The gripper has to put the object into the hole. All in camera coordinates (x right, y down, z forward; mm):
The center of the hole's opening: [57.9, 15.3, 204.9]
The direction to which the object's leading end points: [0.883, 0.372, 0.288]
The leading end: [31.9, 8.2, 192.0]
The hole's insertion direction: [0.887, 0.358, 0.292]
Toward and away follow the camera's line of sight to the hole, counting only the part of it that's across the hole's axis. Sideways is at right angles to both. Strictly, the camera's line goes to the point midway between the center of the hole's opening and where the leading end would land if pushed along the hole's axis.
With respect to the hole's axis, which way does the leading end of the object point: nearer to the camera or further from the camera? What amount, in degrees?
0°

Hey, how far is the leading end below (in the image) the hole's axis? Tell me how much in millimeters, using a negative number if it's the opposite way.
3

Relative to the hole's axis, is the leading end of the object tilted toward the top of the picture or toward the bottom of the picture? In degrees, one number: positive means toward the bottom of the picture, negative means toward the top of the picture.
1

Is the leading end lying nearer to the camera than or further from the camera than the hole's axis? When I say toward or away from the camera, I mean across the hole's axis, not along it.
nearer
